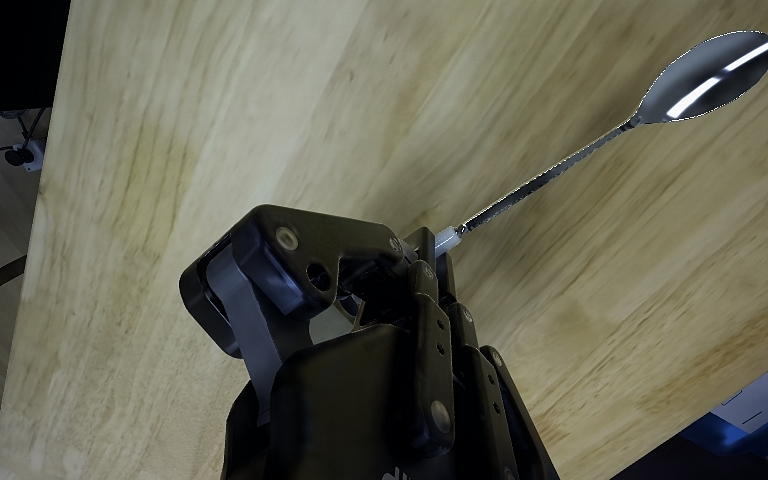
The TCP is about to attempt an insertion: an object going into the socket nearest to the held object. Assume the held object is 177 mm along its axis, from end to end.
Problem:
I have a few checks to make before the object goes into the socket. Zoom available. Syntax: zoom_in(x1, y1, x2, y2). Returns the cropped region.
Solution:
zoom_in(310, 250, 410, 350)
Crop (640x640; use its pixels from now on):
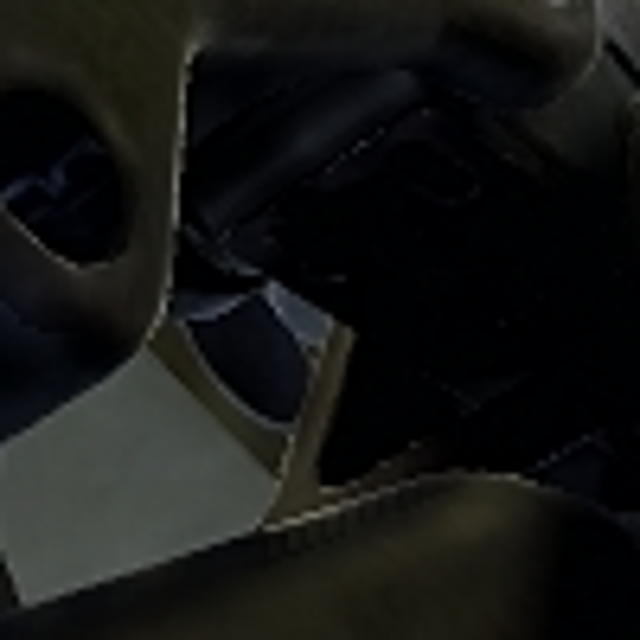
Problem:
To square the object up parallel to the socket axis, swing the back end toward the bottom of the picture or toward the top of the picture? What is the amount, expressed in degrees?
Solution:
Up, 5°
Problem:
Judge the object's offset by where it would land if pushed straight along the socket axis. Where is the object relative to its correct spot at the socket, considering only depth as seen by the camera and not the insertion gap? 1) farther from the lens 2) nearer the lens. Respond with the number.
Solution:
1
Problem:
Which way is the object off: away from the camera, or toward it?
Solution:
away
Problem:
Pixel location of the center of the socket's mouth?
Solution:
(249, 344)
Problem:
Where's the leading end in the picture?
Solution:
(284, 309)
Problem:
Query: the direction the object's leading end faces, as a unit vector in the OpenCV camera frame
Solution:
[-0.78, 0.53, 0.34]
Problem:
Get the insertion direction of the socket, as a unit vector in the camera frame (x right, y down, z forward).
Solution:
[-0.73, 0.60, 0.32]
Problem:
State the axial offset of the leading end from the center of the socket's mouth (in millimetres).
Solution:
1.3 mm
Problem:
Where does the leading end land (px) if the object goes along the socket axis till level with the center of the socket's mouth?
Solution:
(273, 318)
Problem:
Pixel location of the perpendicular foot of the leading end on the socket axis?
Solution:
(261, 335)
